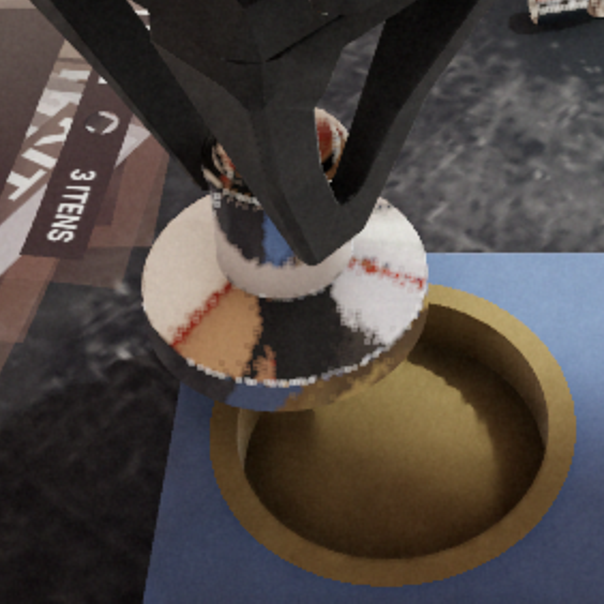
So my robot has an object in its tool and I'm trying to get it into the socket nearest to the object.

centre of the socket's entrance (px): [393, 418]
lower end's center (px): [288, 298]
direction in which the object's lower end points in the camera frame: [-0.04, 0.75, 0.66]
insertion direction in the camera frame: [-0.01, 0.73, 0.68]
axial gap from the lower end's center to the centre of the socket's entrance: 18 mm
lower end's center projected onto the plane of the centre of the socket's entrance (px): [294, 353]
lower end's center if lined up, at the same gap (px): [391, 364]
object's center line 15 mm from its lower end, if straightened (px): [282, 247]

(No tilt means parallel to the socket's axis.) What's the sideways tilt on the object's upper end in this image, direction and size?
Right, 2°

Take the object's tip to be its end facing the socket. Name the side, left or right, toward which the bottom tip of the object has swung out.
left

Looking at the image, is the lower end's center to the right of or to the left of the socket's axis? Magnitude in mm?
left, 19 mm

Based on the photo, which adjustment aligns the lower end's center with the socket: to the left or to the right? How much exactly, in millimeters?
right, 19 mm

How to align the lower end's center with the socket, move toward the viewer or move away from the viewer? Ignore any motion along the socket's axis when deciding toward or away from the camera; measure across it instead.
toward

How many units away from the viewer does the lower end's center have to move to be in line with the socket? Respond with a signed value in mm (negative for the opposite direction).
-19
